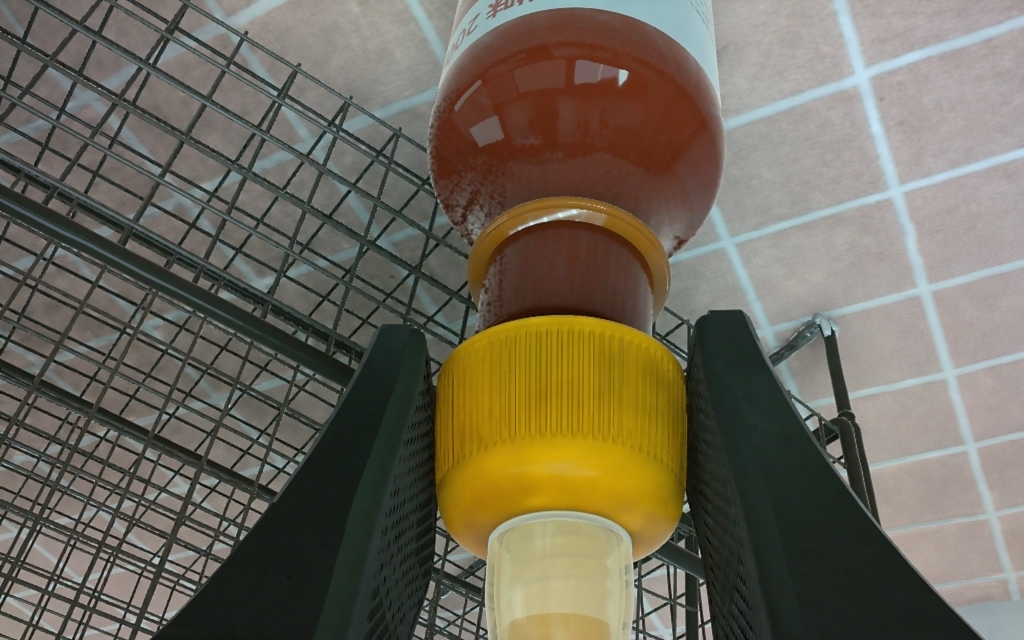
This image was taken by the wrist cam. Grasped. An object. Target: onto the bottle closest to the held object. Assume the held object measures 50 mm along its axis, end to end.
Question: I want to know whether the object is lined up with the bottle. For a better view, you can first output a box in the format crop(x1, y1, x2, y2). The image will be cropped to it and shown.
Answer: crop(360, 150, 850, 640)
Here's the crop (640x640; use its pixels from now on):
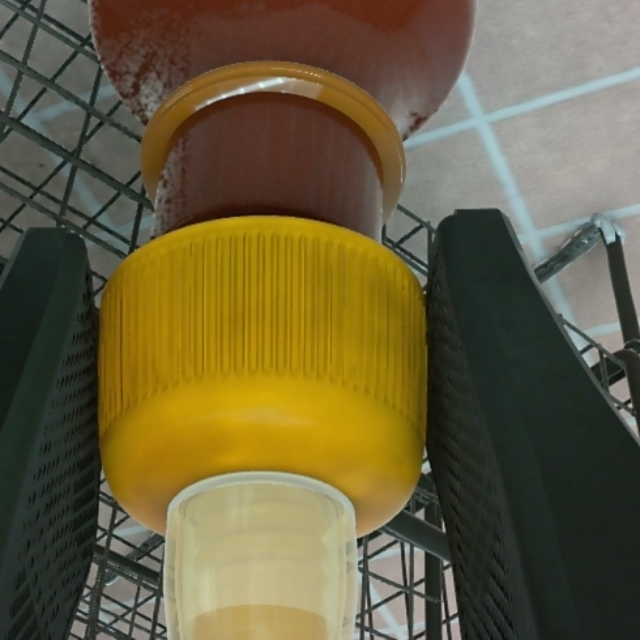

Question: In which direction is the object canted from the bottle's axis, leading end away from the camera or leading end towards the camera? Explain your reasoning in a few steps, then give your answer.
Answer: If it were straight, the object would be seen about 48° from end-on
It's seen about 57° from end-on
Its tail end leans 57 - 48 = 9° away from the camera, so its leading end points towards the camera
Final answer: towards

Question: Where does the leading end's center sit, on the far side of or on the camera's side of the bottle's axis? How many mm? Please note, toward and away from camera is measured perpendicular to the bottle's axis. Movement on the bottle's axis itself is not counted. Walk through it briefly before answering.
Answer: Leading end at (262, 311), bottle at (261, 288)
Gap along the axis ≈ 5.0 mm
Pushed straight on, it lands at (264, 275)
Its miss has a component of 13.2 px towards the camera
Scale that way ≈ 6.64 px/mm
Offset = 13.2 / 6.64 = 2.0 mm
Final answer: 2.0 mm to the camera's side

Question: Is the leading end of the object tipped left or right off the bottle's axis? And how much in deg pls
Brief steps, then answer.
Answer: Leading end at (262, 311)
30 mm back along its center line: (263, 600)
If it were straight, that would be at (242, 574)
The difference has a component of 23.8 px right
At about 11.7 px/mm, that's 23.8 / 11.7 = 2.0 mm
Its tail end leans asin(2.0 / 30) = 4° that way, so its leading end points left
Final answer: 4° left

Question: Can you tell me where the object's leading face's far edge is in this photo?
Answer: (254, 392)

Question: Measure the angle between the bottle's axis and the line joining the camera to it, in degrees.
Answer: 47

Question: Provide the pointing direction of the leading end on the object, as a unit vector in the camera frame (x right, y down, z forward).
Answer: [0.02, -0.80, 0.60]
